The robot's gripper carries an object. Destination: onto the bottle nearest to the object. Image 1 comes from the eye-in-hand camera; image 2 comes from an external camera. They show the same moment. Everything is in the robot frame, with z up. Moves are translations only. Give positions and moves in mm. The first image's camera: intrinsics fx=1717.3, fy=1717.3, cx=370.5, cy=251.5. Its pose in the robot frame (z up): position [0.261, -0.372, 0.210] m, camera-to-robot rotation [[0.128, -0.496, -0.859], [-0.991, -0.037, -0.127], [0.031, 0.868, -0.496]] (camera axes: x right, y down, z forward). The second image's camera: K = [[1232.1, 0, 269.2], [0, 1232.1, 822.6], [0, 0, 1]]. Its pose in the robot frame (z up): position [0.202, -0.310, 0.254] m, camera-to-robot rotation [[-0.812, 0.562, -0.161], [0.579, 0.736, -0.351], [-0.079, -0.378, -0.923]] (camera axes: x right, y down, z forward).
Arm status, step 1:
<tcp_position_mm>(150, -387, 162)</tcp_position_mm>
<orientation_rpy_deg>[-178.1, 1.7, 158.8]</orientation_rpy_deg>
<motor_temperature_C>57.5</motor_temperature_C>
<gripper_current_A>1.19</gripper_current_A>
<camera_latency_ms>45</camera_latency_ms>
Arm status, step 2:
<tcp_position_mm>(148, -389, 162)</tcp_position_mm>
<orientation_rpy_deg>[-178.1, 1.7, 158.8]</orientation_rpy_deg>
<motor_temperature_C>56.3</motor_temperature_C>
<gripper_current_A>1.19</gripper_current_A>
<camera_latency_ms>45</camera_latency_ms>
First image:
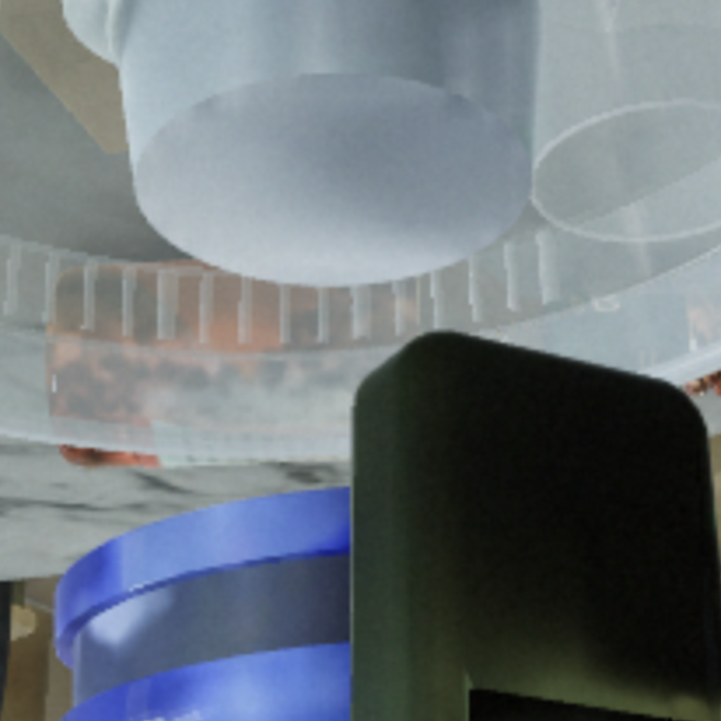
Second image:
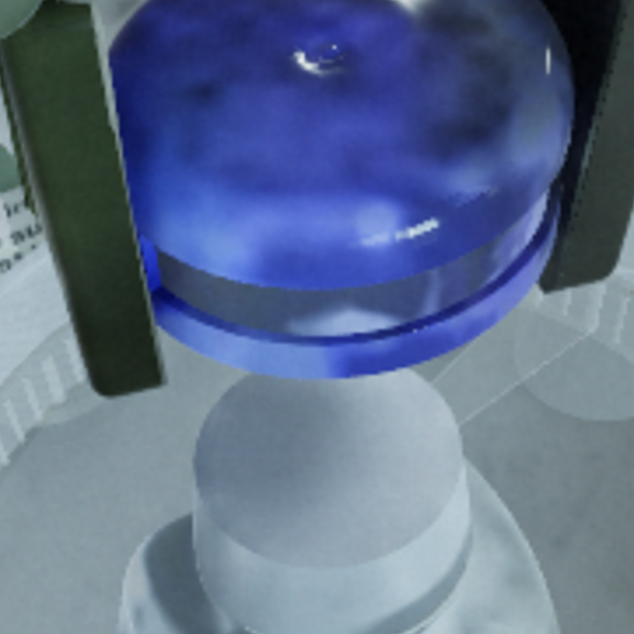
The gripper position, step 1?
(150, -387, 162)

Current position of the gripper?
(148, -389, 162)

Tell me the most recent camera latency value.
45 ms

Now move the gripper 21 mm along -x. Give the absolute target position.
(127, -389, 162)

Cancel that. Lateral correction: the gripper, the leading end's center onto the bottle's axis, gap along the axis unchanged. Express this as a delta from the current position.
(3, 1, 0)
